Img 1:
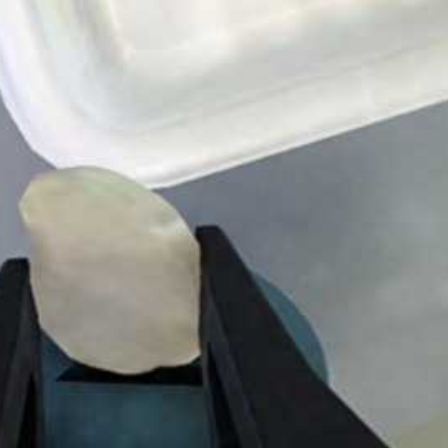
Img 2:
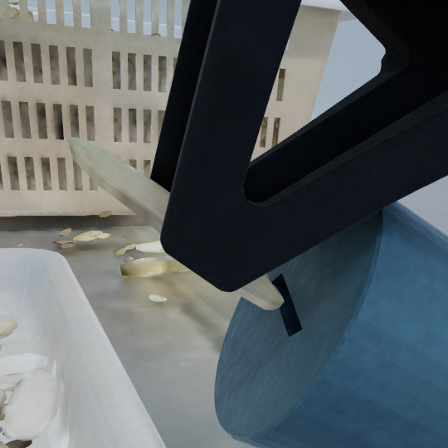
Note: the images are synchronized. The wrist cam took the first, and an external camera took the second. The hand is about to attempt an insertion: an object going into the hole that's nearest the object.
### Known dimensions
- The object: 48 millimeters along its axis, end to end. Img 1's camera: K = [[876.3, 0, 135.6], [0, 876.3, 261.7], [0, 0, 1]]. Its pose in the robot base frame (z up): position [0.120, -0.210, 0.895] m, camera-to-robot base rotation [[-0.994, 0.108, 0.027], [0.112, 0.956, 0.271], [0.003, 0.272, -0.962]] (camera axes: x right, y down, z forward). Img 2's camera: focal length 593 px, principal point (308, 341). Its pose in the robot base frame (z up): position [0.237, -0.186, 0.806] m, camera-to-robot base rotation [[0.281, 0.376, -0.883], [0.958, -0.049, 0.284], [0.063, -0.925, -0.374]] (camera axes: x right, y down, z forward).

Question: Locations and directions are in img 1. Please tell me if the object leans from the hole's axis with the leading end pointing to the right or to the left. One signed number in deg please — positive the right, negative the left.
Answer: 4.2

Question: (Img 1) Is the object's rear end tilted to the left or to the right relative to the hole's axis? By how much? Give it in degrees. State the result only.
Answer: Left, 4.2°

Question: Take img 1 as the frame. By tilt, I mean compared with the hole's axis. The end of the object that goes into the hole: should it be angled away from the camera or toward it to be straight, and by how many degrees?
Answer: Toward the camera, 8.8°

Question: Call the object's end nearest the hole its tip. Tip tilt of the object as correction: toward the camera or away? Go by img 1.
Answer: As correction, the tip should be tilted 8.8° toward the camera.
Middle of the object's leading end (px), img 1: (140, 369)
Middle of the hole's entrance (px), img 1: (140, 374)
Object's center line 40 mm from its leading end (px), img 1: (91, 209)
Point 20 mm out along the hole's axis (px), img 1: (127, 287)
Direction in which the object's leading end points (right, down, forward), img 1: [0.15, 0.58, 0.80]
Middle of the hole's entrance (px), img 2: (285, 303)
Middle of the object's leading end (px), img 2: (280, 300)
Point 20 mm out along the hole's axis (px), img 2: (198, 257)
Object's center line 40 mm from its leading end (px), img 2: (110, 173)
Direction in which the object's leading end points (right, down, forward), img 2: [0.70, 0.51, 0.51]
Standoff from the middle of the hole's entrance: 1.3 mm
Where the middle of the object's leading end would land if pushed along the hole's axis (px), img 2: (285, 303)
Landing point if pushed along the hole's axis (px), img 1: (140, 374)

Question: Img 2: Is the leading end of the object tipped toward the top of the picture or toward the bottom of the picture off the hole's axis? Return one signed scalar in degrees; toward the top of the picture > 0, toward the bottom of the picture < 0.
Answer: -8.2

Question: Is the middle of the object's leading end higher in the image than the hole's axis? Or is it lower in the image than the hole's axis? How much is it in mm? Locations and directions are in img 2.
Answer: 0.0 mm
